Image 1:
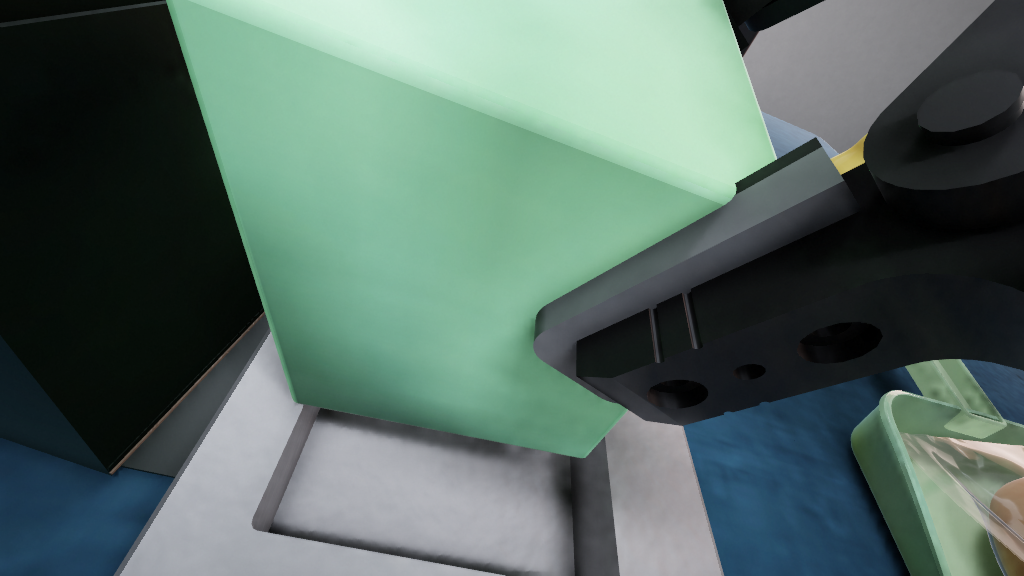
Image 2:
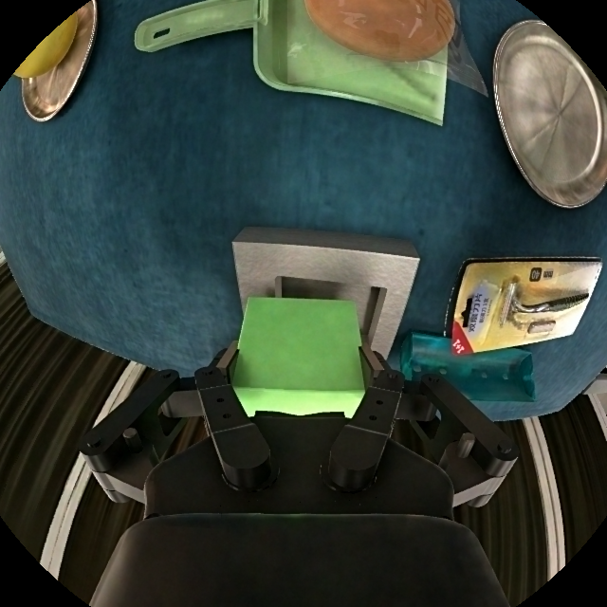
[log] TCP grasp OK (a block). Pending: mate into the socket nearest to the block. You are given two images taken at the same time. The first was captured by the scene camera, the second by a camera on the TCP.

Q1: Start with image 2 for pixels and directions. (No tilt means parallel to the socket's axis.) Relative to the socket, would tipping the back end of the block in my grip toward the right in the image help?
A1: No
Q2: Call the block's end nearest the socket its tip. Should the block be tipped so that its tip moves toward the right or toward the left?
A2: Its tip should move toward the right.
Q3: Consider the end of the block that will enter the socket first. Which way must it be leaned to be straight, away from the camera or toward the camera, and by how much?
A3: Away from the camera, 5°
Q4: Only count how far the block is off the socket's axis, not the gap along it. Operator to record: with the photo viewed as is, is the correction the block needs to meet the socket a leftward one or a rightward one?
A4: Rightward
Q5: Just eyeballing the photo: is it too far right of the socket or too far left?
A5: It's too far left.
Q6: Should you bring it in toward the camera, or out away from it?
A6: In toward the camera
